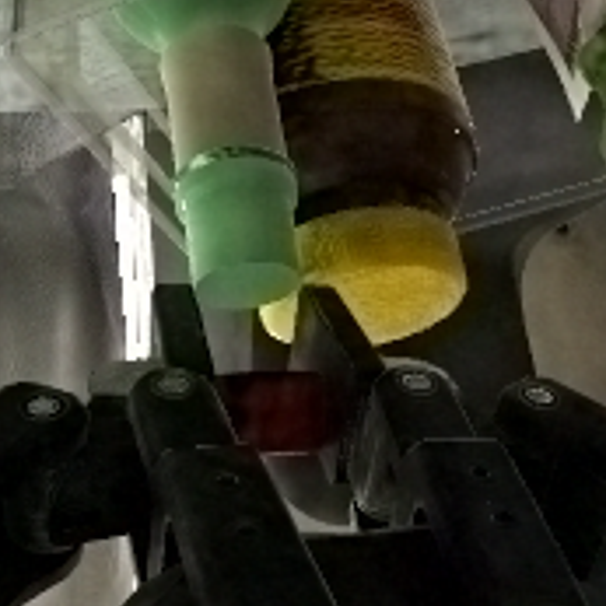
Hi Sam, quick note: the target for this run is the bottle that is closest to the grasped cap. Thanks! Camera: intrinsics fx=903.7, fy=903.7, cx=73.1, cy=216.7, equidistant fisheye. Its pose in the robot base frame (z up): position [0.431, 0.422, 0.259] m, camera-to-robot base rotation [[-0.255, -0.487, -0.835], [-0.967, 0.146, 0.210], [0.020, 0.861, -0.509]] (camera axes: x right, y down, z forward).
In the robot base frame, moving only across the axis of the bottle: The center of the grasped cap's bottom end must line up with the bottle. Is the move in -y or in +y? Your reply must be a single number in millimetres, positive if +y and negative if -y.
0.0

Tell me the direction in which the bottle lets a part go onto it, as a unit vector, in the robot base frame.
[0.00, 0.00, -1.00]

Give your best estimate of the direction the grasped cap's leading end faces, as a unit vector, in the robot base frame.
[0.24, -0.08, -0.97]

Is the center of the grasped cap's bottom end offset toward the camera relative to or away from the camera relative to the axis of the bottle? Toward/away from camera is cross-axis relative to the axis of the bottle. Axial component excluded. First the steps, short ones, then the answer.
Leading end at (255, 378), bottle at (247, 287)
Gap along the axis ≈ 23.5 mm
Pushed straight on, it lands at (241, 258)
Its miss has a component of 29.2 px toward the camera
Scale that way ≈ 2.33 px/mm
Offset = 29.2 / 2.33 = 12.5 mm
Answer: toward

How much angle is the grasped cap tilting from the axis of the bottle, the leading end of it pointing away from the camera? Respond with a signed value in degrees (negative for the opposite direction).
-14

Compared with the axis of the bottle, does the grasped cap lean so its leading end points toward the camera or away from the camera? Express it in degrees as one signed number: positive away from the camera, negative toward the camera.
-14

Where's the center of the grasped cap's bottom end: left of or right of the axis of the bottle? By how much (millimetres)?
left, 0.5 mm

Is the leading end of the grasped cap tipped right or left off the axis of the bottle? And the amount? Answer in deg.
right, 4°

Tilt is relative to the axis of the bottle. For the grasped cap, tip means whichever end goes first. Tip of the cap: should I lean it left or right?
Left.
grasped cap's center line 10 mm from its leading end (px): (256, 435)
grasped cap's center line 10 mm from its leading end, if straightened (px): (261, 433)
